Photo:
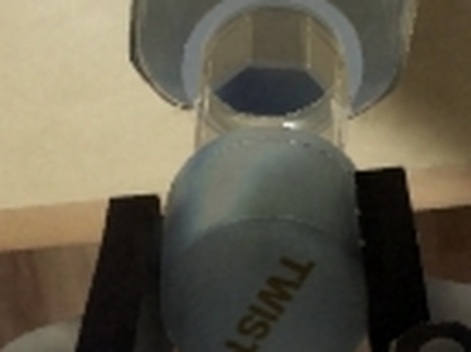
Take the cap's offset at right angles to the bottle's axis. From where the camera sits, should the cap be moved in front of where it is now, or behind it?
in front
